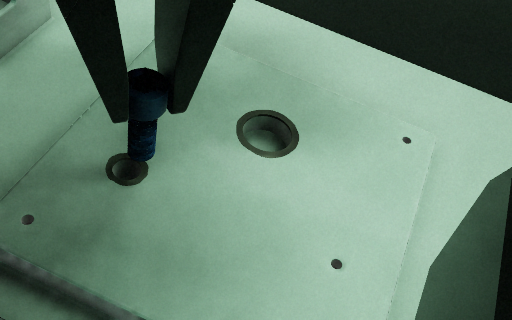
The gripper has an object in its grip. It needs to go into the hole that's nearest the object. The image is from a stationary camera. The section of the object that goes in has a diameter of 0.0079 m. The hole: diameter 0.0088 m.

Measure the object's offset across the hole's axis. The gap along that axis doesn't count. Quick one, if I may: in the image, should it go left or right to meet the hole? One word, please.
left
